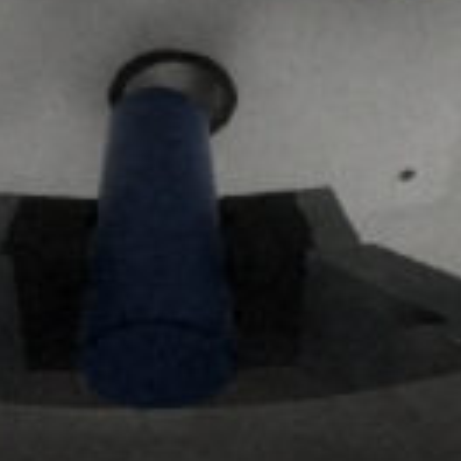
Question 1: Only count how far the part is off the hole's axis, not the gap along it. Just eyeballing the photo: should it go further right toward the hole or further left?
It should go further right.
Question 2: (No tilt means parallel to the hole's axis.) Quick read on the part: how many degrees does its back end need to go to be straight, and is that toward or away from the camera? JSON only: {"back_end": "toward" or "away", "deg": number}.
{"back_end": "away", "deg": 11}
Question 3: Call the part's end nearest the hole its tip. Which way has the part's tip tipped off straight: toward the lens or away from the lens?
Away from the lens, by 11°.
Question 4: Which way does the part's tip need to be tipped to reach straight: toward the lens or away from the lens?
Toward the lens, by 11°.
